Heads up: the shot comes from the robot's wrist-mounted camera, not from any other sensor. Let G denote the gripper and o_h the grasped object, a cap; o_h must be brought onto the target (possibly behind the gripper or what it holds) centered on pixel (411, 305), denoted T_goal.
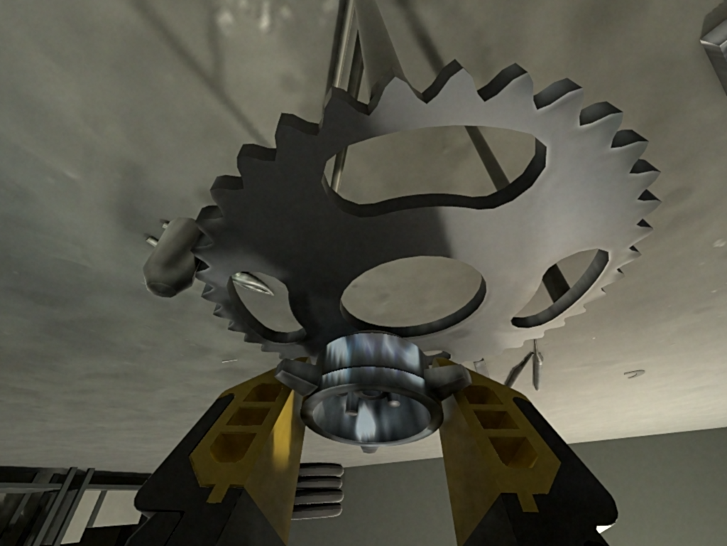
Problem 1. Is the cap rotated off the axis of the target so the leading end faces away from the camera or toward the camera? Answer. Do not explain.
away
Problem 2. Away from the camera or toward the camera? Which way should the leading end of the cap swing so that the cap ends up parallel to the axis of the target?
toward
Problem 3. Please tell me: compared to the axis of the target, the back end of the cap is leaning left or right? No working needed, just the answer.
left
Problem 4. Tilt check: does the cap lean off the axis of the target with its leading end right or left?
right
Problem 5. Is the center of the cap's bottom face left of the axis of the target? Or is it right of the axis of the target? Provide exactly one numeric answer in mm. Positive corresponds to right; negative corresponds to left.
-19.9
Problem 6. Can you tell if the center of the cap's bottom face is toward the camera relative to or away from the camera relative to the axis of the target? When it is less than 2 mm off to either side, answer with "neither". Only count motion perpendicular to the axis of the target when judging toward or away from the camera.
away
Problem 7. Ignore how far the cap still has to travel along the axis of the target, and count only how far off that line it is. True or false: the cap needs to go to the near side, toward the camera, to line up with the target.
True
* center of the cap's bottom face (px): (372, 357)
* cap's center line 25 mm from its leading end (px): (371, 410)
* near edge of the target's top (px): (414, 73)
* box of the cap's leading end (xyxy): [327, 328, 417, 380]
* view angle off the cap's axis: 56°
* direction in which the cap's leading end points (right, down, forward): [0.04, -0.64, 0.77]
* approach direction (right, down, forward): [-0.05, -0.77, 0.63]
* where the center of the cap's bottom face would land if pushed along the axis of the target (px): (371, 343)
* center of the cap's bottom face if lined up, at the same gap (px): (414, 320)
